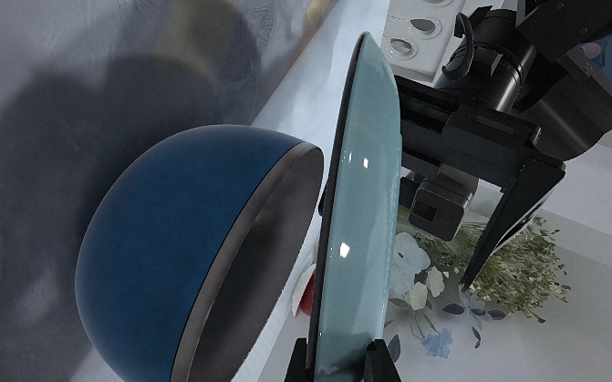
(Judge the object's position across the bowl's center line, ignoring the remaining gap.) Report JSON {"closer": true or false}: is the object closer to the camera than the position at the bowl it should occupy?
{"closer": false}

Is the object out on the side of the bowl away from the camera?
Yes

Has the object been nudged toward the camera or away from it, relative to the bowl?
Away from it

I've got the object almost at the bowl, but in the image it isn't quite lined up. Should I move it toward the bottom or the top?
bottom

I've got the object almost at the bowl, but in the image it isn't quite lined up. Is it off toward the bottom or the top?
top

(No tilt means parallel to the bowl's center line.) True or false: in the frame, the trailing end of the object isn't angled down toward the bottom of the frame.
True

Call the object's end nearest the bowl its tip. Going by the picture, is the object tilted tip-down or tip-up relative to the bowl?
tip-down
